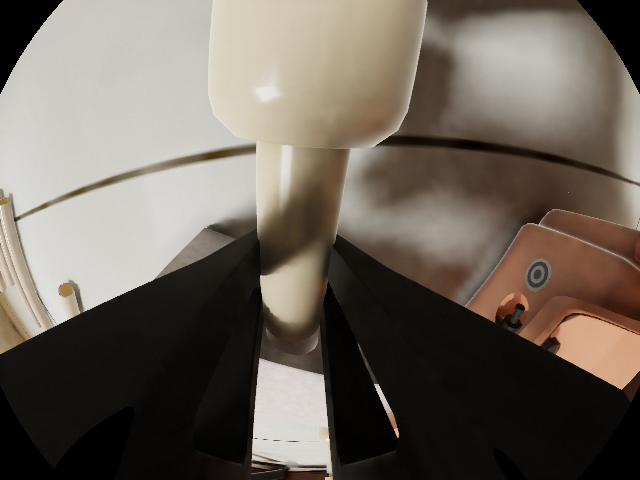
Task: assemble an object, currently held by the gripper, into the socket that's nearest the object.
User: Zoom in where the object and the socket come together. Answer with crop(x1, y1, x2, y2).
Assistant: crop(100, 100, 430, 430)
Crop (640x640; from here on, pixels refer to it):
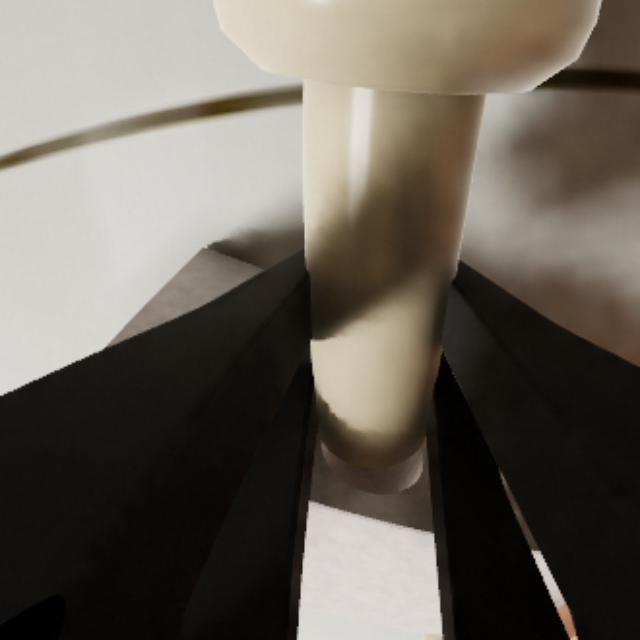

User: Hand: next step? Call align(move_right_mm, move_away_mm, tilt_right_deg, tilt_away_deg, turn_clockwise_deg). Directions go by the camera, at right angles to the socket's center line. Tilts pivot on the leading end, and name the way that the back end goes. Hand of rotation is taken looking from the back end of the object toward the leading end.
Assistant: align(1.7, 5.9, 14, 4, 0)

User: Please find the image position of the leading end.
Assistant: x=372, y=428

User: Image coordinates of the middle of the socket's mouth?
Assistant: x=373, y=450

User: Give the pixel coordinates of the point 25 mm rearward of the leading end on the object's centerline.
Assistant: x=379, y=297

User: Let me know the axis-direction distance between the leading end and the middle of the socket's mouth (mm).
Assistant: 11.6

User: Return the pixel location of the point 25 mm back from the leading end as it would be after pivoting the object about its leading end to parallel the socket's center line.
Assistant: x=426, y=305

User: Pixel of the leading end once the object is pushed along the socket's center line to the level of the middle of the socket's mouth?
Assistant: x=354, y=468
